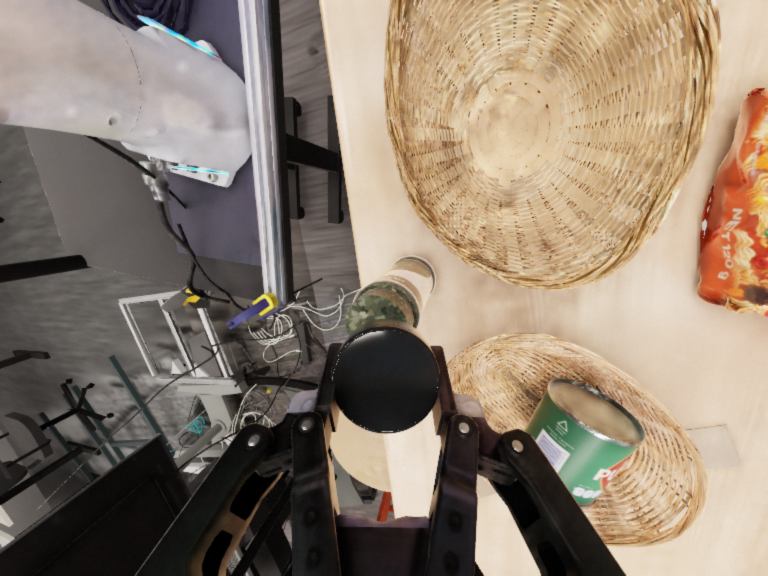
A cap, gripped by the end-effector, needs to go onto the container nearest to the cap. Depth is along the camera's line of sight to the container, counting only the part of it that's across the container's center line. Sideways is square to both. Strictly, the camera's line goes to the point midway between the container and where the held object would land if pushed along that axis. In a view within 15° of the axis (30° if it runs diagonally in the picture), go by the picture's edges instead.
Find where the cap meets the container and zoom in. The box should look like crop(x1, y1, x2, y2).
crop(310, 280, 520, 490)
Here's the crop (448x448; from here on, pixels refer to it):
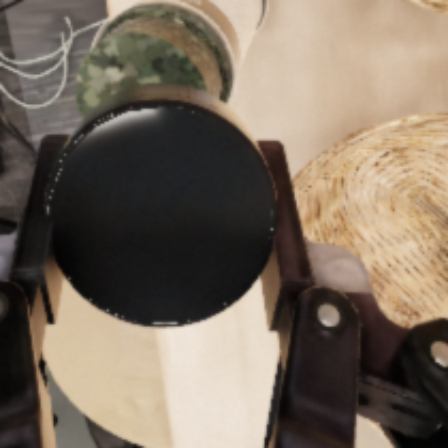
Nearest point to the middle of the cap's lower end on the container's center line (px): [106, 145]
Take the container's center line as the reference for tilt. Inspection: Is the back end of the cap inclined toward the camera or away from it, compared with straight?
The back end is inclined 19° toward the camera.
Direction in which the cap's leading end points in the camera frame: [0.03, -0.07, 1.00]
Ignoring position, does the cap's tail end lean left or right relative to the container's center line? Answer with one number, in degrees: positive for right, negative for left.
7
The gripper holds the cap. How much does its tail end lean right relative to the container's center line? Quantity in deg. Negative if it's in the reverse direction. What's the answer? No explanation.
7
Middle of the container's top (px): [140, 100]
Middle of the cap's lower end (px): [162, 182]
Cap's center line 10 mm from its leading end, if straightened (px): [149, 207]
